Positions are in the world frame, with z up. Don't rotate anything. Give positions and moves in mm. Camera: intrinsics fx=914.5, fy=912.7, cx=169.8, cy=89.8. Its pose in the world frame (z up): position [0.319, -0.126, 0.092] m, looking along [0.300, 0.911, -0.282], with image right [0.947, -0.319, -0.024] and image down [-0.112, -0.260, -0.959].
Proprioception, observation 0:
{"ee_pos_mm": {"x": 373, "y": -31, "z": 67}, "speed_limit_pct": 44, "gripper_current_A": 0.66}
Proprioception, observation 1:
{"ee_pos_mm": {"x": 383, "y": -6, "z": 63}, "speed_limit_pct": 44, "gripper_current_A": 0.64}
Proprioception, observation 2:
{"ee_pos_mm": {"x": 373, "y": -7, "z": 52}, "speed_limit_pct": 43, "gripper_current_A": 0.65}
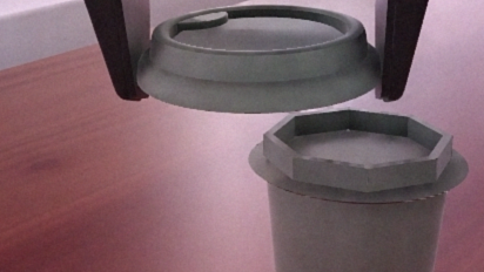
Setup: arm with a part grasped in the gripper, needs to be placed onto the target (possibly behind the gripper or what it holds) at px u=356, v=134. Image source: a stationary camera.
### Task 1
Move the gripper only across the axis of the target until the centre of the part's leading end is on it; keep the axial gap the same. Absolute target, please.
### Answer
{"x": 393, "y": -2, "z": 52}
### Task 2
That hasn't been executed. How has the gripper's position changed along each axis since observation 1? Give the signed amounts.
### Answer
{"x": -10, "y": -1, "z": -11}
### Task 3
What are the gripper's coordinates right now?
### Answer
{"x": 373, "y": -7, "z": 52}
